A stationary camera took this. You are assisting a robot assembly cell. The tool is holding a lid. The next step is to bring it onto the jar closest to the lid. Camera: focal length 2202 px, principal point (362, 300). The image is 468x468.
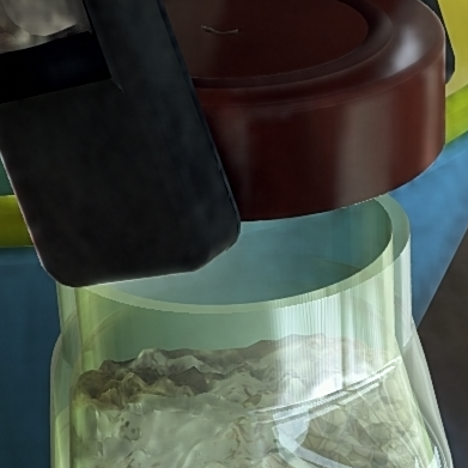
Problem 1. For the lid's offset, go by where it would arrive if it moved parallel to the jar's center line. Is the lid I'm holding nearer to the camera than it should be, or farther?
It's farther than it should be.
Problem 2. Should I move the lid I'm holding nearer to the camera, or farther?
I should move it nearer.
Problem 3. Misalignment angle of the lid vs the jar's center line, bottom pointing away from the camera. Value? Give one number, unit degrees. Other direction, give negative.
0
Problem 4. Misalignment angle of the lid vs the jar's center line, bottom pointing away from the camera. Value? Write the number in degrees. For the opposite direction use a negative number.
0
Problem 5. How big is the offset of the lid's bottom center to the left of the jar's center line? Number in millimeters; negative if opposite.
-1.7
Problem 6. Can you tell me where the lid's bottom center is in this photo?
(241, 137)
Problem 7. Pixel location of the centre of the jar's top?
(231, 232)
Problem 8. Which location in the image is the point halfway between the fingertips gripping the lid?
(279, 194)
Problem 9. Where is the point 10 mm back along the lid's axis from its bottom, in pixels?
(237, 52)
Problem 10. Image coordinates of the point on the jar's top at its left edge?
(51, 242)
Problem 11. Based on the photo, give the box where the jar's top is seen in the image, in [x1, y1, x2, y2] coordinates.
[51, 163, 409, 312]
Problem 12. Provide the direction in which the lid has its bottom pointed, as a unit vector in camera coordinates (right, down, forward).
[0.02, 0.89, 0.46]
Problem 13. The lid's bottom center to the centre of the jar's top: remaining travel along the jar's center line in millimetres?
6.7 mm
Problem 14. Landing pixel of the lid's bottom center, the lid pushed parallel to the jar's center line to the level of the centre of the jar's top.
(244, 193)
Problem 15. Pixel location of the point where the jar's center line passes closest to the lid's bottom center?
(228, 174)
